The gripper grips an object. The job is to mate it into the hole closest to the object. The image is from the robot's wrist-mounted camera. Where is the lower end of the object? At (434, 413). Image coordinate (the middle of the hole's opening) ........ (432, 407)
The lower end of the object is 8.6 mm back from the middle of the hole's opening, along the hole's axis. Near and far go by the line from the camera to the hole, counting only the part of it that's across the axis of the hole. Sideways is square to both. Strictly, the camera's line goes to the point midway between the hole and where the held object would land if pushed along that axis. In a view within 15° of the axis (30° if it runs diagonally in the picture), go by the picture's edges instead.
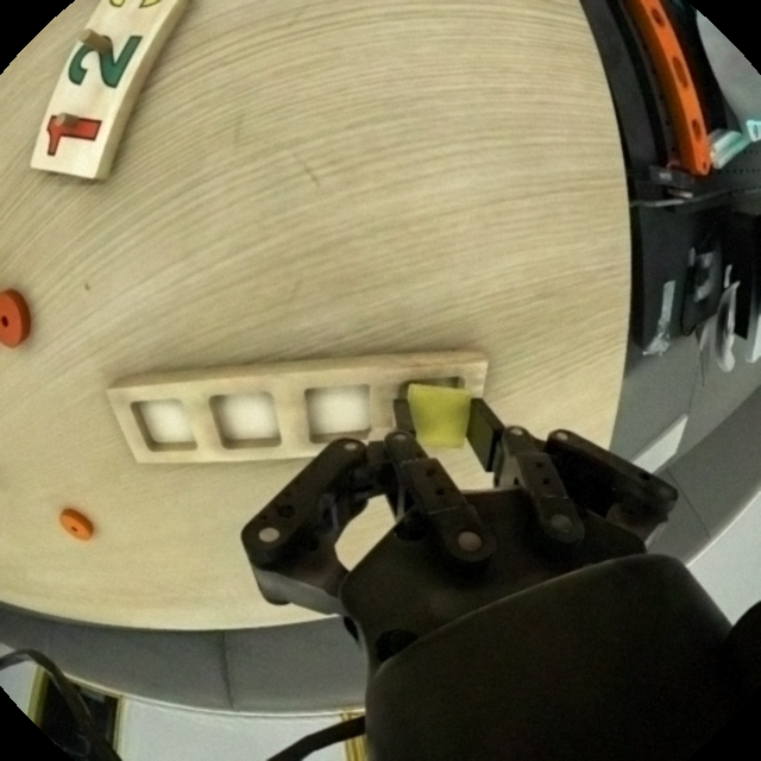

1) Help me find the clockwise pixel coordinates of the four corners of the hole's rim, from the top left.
(402, 380), (466, 375), (458, 429), (399, 436)
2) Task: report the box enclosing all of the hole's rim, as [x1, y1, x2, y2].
[399, 375, 466, 436]
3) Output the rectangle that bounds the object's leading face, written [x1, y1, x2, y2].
[400, 382, 468, 441]
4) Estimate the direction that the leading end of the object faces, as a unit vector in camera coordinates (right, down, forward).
[-0.05, -0.22, 0.97]
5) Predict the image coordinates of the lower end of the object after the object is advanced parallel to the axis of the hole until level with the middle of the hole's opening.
(430, 404)
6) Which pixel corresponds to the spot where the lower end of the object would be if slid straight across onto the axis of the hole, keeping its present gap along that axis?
(437, 416)
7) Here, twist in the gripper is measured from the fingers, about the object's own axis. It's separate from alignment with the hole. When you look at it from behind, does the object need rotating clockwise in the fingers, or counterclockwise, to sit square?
counterclockwise
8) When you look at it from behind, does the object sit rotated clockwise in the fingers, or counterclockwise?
clockwise
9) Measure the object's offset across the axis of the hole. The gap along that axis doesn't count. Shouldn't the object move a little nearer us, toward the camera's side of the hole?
No
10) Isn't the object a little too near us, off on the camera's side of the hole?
Yes
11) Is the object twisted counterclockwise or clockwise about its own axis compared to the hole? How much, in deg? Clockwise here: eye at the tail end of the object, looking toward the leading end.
Clockwise, 8°
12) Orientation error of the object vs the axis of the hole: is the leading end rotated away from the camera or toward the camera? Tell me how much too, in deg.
Away, 17°
